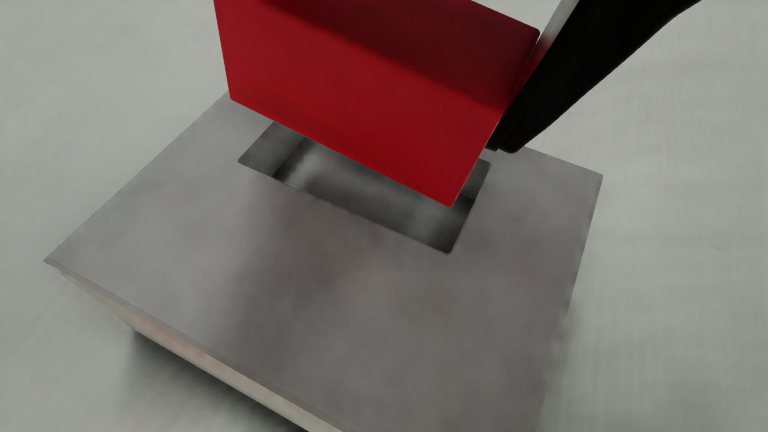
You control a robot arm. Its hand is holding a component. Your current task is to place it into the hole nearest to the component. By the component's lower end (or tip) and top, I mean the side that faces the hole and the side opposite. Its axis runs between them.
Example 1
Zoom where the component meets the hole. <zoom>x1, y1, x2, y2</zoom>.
<zoom>180, 10, 580, 410</zoom>
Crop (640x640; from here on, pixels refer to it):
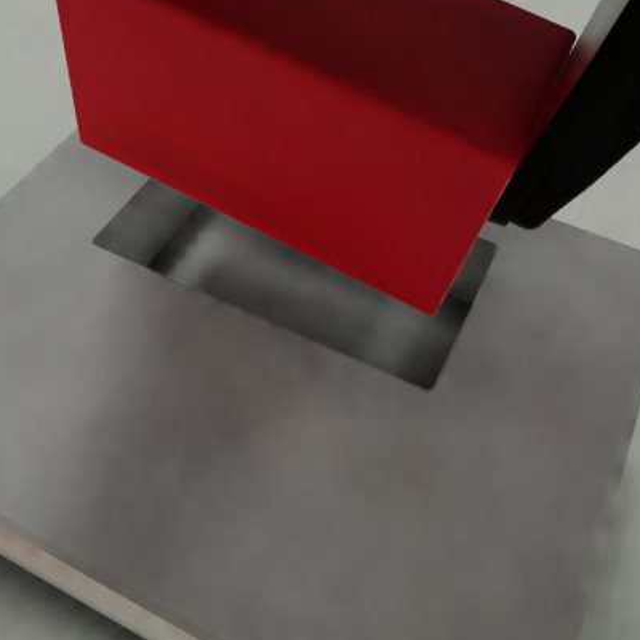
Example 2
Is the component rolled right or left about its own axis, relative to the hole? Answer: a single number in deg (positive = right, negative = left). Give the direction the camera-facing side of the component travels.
1
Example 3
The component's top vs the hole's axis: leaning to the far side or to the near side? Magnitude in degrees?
Near side, 2°
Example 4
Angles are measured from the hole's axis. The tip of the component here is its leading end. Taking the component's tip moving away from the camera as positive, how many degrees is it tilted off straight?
2°
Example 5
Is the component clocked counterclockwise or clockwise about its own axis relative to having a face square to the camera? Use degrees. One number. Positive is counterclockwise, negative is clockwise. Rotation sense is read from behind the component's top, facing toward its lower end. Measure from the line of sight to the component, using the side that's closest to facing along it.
-20
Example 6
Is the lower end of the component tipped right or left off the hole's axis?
Left
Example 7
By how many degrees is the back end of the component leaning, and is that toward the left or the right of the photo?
8°, toward the right.
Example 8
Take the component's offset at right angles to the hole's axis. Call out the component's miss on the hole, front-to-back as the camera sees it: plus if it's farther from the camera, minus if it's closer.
+2 mm
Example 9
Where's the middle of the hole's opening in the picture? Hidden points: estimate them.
(297, 244)
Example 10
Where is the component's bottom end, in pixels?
(295, 170)
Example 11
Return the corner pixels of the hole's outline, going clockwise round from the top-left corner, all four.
(194, 130), (500, 245), (431, 392), (89, 242)
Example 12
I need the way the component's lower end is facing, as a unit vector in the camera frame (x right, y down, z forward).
[-0.17, 0.53, 0.83]
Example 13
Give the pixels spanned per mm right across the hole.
6.8
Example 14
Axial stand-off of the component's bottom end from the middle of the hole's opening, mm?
12 mm
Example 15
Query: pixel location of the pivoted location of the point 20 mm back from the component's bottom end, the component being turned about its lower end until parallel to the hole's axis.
(294, 32)
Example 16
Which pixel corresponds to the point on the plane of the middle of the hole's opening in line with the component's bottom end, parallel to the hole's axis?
(295, 231)
